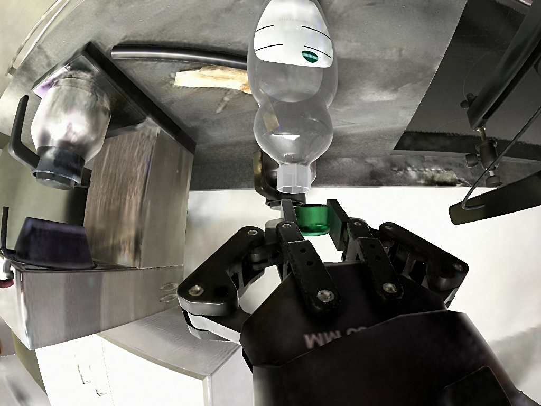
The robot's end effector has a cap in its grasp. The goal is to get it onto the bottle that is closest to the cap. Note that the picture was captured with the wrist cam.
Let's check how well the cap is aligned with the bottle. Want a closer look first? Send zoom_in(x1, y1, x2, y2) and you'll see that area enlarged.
zoom_in(260, 160, 370, 270)
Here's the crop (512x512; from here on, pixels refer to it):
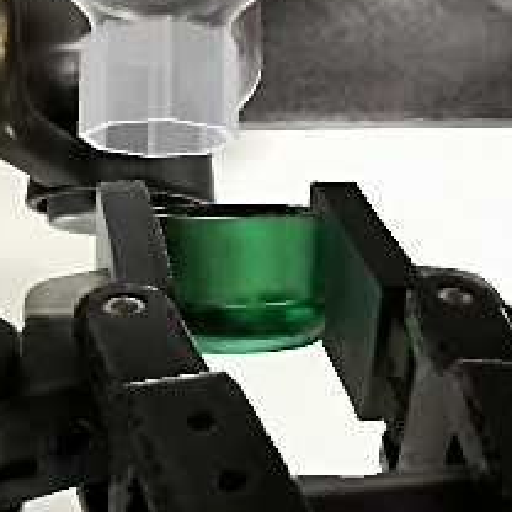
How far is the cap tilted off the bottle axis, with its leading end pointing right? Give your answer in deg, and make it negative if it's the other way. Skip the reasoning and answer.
-1
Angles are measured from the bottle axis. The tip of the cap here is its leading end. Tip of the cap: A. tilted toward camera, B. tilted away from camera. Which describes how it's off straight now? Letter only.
A
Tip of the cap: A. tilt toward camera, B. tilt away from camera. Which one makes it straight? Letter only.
B
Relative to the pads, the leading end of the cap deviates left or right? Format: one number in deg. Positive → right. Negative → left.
0
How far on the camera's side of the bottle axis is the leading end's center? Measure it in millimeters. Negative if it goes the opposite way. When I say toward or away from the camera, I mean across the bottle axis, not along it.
0.1
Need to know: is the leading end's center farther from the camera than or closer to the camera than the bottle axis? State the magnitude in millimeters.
closer, 0.1 mm
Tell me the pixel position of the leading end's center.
(231, 209)
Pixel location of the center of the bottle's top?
(158, 139)
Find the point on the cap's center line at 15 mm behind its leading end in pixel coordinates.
(231, 305)
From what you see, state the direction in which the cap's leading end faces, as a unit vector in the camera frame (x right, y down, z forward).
[-0.02, -1.00, -0.05]
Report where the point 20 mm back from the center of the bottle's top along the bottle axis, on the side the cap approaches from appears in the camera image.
(156, 265)
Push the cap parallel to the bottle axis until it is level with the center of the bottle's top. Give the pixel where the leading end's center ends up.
(231, 139)
